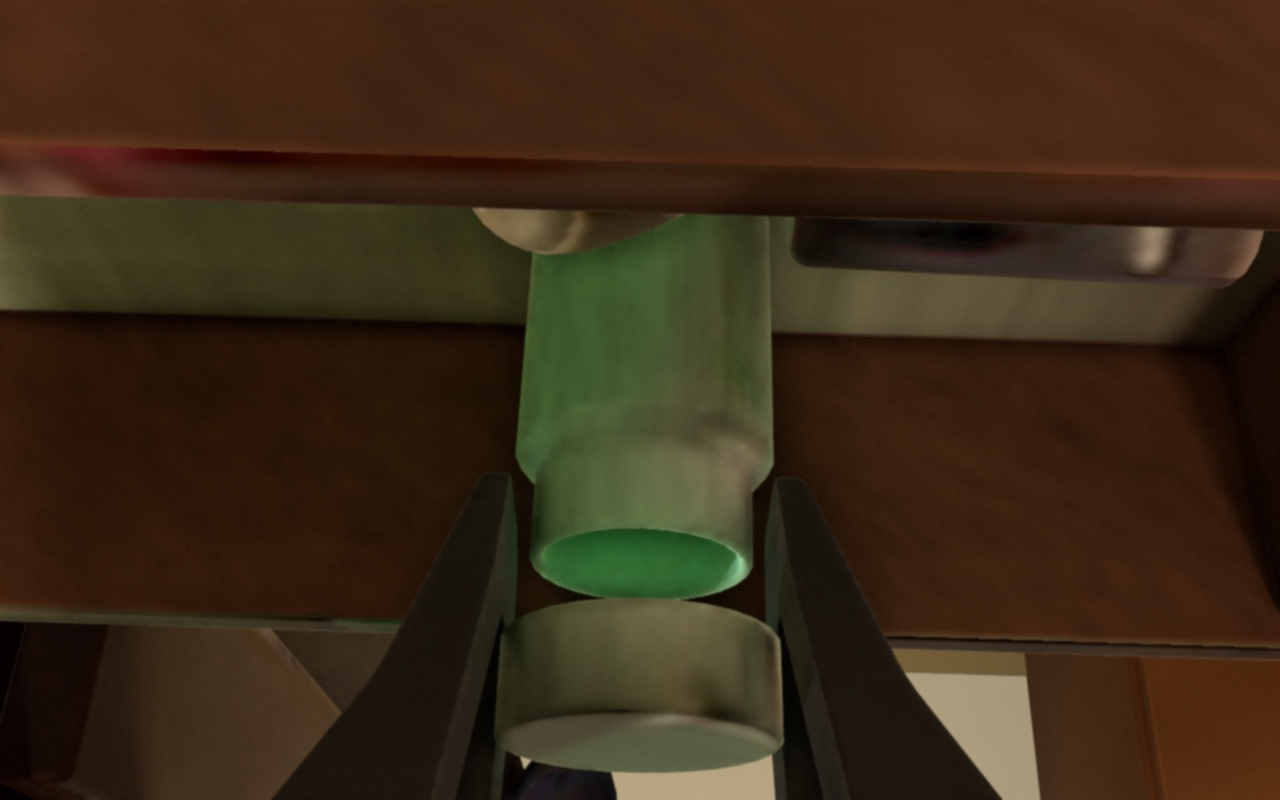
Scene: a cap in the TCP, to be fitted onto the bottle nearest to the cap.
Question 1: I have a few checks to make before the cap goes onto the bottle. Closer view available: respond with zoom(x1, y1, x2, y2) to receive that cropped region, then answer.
zoom(390, 330, 860, 800)
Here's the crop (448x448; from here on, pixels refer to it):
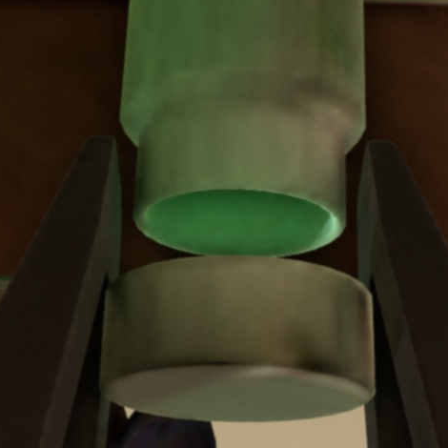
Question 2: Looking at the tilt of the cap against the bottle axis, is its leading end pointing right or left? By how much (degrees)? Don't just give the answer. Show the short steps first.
Leading end at (238, 296)
10 mm back along its center line: (237, 387)
If it were straight, that would be at (235, 387)
The difference has a component of 1.1 px right
At about 9.34 px/mm, that's 1.1 / 9.34 = 0.1 mm
Its rear end leans asin(0.1 / 10) = 1° that way, so its leading end points left
=> Left, 1°
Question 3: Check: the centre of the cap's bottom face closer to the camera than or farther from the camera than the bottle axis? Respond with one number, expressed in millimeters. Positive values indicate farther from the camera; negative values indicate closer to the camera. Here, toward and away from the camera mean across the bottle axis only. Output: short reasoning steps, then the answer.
Leading end at (238, 296), bottle at (239, 225)
Gap along the axis ≈ 9.3 mm
Pushed straight on, it lands at (241, 216)
Its miss has a component of 8.8 px closer to the camera
Scale that way ≈ 3.03 px/mm
Offset = 8.8 / 3.03 = 2.9 mm
=> -2.9
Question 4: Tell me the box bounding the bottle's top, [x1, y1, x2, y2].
[132, 185, 345, 259]
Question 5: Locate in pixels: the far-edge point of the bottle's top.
(238, 260)
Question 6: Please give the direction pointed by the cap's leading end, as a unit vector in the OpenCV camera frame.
[0.02, -0.89, 0.46]
